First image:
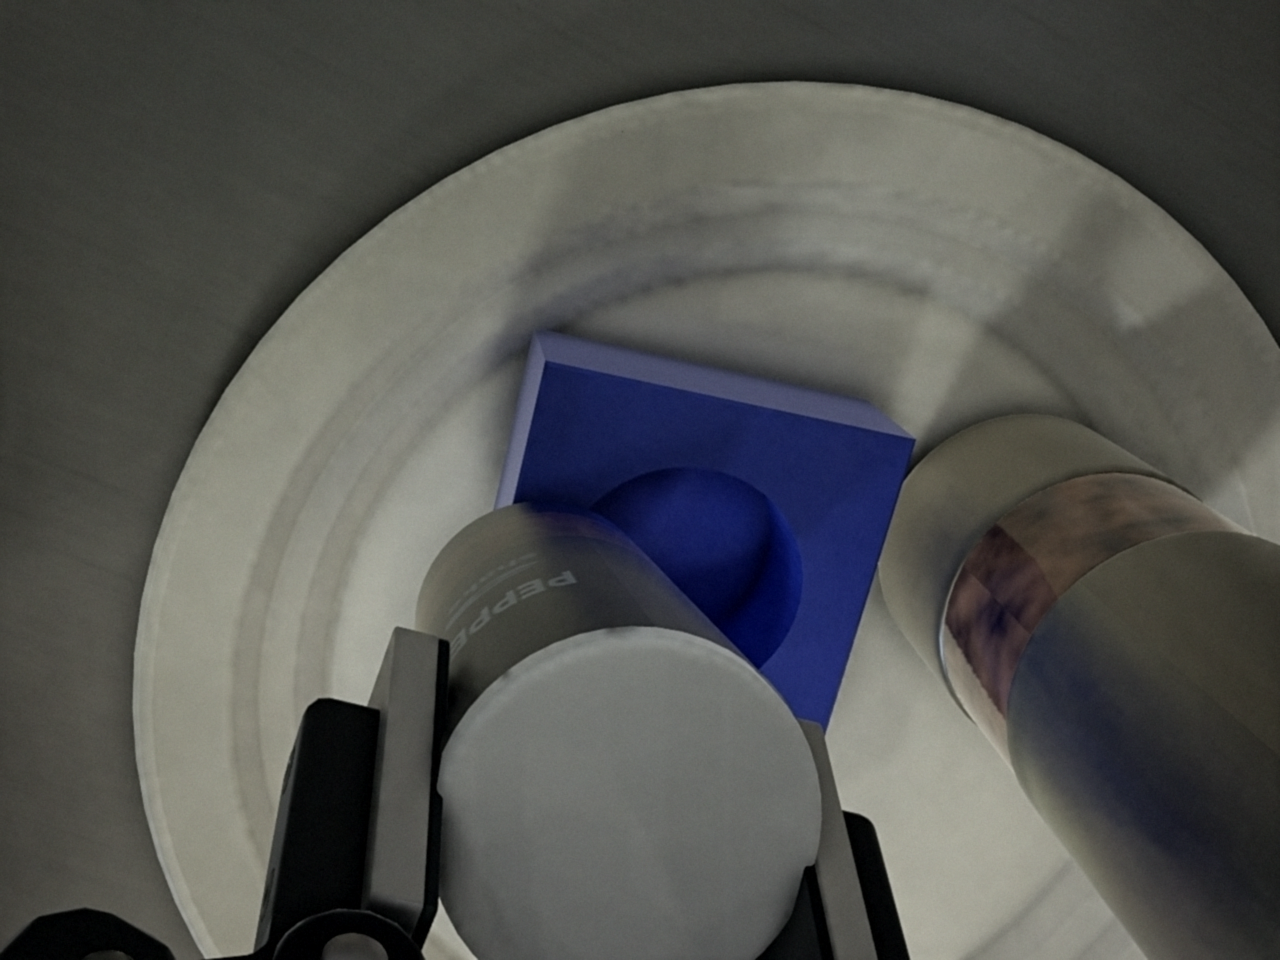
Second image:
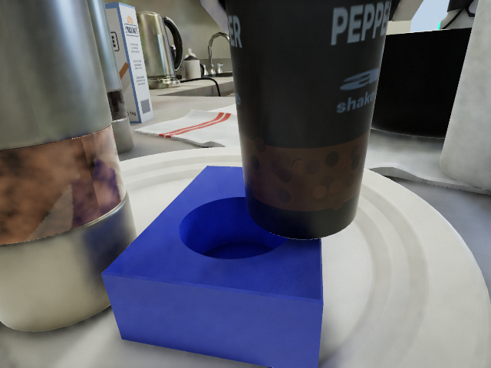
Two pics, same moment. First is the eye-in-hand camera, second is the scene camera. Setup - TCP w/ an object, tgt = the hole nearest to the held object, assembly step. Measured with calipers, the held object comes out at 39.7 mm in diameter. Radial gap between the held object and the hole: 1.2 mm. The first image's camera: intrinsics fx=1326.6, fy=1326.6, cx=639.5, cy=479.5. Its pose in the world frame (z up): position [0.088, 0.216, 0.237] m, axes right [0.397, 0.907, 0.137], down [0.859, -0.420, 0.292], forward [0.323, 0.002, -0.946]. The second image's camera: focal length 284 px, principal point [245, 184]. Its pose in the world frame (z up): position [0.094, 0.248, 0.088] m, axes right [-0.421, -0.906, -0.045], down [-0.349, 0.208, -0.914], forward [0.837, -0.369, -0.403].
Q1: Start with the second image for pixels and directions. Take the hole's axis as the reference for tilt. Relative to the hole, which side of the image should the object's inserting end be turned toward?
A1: Left
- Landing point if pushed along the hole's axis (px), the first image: [537, 608]
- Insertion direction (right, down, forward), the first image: [-0.14, -0.29, 0.95]
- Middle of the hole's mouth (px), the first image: [679, 587]
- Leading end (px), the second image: [299, 203]
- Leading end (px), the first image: [539, 621]
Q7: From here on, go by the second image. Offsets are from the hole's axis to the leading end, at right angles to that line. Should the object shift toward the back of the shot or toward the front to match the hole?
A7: Toward the front
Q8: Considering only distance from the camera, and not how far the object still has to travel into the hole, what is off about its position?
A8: It is too far from the camera
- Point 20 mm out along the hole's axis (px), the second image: [233, 172]
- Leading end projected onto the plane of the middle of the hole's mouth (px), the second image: [299, 215]
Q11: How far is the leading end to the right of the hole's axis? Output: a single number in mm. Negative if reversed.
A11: 23.6
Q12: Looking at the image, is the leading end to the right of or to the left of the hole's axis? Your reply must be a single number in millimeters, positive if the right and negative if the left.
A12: 23.6
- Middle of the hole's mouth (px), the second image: [236, 222]
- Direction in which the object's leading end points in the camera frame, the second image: [0.09, 0.83, 0.54]
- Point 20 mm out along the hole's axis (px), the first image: [701, 636]
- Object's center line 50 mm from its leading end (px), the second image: [303, 59]
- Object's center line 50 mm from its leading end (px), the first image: [581, 716]
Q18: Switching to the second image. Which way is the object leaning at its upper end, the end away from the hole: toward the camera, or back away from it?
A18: Toward the camera
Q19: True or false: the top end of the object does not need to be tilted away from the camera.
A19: False
